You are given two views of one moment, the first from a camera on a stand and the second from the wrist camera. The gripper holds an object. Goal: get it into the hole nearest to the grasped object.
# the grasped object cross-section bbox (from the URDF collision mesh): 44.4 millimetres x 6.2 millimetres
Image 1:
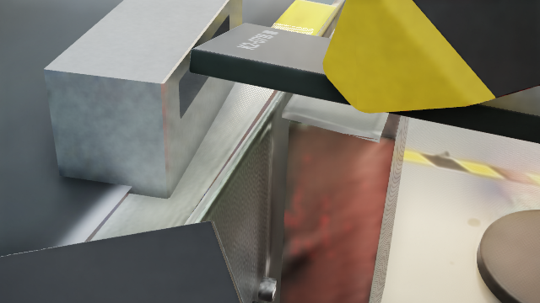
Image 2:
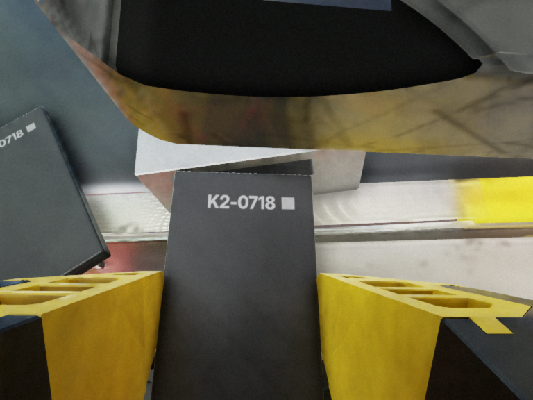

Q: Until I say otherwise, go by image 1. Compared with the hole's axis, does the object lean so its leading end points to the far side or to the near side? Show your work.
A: If it were straight, the object would be seen about 76° from end-on
It's seen about 73° from end-on
Its tail end leans 76 - 73 = 3° to the near side, so its leading end points to the far side
So: far side
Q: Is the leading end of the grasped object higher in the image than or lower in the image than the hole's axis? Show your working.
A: Leading end at x=218, y=45, hole at x=207, y=61
Gap along the axis ≈ 3.1 mm
Pushed straight in, it lands at x=207, y=43
Its miss has a component of 18.1 px toward the top of the picture
Scale that way ≈ 3.66 px/mm
Offset = 18.1 / 3.66 = 4.9 mm
So: higher
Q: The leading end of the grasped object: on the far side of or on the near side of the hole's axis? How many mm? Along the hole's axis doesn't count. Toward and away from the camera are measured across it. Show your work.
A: Image 1: leading end at x=218, y=45, hole at x=207, y=61
Image 2: leading end at x=243, y=176, hole at x=243, y=176
Let g be the gap along the axis, d the offset away from image 1's camera, and s the offset downward in image 1
s ≈ -4.9 mm
In image 1 it looks 2.7 mm out along the axis: 0.97 g + 0.26 d = 2.7
In image 2 it looks 0.1 mm across the axis (right is positive): 0.96 d - 0.27 s = 0.1
Solving: g = 3.1 mm, d = -1.3 mm
So: near side, 1.3 mm
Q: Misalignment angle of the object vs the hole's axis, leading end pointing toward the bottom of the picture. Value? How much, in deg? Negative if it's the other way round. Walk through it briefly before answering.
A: Leading end at x=218, y=45
50 mm back along its center line: x=400, y=80
If it were straight, that would be at x=403, y=65
The difference has a component of 14.5 px toward the bottom of the picture
At about 3.87 px/mm, that's 14.5 / 3.87 = 3.7 mm
Its tail end leans asin(3.7 / 50) = 4° that way, so its leading end points toward the top of the picture
So: -4
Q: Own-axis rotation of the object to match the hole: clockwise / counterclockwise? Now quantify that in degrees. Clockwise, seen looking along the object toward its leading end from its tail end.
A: counterclockwise, 12 degrees
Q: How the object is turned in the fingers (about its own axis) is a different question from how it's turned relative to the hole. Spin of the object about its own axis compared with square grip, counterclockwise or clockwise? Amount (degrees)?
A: counterclockwise, 1 degree
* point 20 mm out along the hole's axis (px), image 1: x=278, y=70
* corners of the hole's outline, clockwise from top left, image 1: x=229, y=13, x=229, y=46, x=180, y=120, x=178, y=82
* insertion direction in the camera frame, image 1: [-0.98, -0.13, 0.16]
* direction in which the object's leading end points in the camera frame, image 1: [-0.96, -0.21, 0.20]
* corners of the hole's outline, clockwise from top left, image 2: x=170, y=177, x=313, y=158, x=313, y=174, x=180, y=192
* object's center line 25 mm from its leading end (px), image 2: x=242, y=249
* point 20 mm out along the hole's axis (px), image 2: x=246, y=229
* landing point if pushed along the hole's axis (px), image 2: x=243, y=168
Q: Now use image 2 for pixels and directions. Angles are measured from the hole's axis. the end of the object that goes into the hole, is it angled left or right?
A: right
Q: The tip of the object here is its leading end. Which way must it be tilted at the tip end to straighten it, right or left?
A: left
